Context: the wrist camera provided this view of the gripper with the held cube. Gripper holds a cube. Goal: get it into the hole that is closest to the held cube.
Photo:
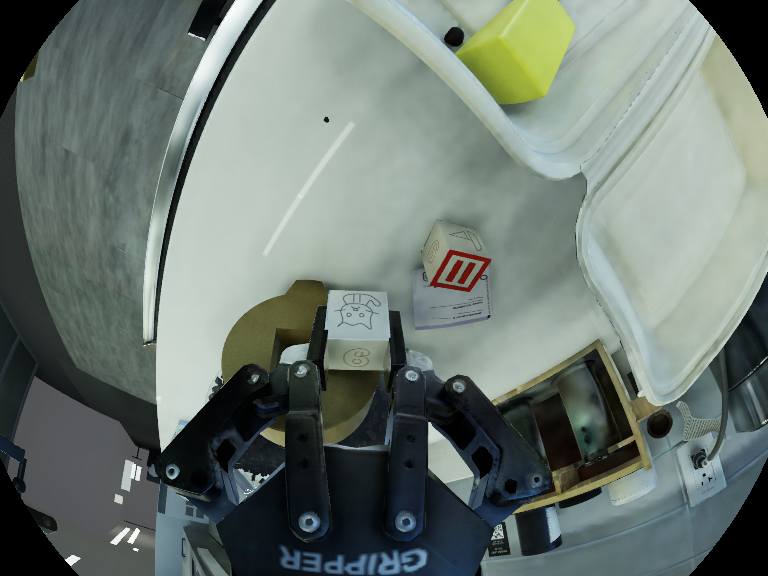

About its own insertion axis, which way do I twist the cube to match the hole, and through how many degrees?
Counterclockwise, through 2 degrees.

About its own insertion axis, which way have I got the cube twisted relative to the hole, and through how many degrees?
Clockwise, through 2 degrees.

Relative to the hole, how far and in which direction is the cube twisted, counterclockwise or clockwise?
It's twisted 2° clockwise.

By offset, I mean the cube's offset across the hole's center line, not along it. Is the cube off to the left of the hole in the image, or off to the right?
It's off to the right.

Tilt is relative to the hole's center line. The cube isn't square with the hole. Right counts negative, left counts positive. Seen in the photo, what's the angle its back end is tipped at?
4°

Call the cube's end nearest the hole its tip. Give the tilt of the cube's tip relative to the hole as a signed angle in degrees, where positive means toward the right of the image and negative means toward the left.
+4°
